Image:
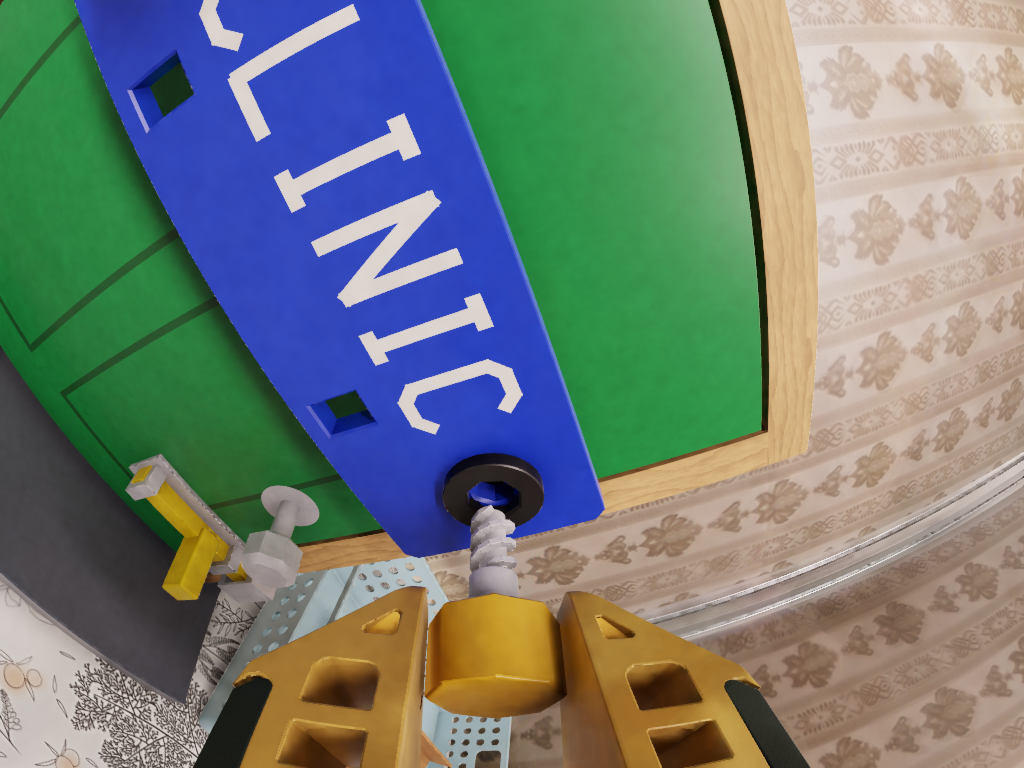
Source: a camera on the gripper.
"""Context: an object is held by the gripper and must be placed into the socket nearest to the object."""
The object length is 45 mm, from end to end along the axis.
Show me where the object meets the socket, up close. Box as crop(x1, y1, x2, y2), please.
crop(360, 440, 620, 700)
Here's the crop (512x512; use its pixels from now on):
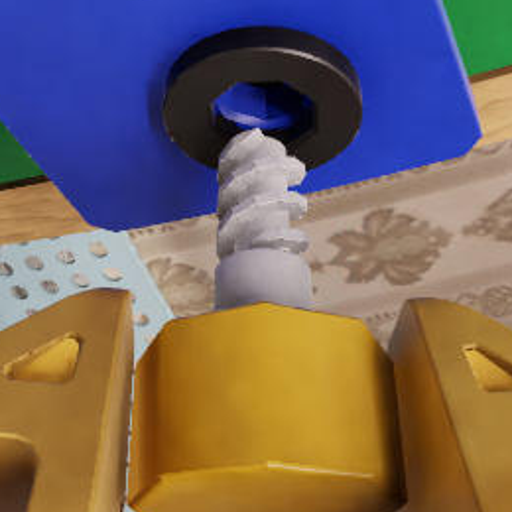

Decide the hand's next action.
Move the object 2.7 mm towards the camera. Then push it straight in.

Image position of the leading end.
(260, 150)

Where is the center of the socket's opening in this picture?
(262, 119)

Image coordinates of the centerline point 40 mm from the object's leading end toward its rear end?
(266, 467)

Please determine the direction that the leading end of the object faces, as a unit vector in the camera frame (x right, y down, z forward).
[-0.04, -0.58, 0.82]

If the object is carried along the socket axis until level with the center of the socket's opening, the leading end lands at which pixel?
(260, 133)

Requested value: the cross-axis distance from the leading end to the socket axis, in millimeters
2.7 mm
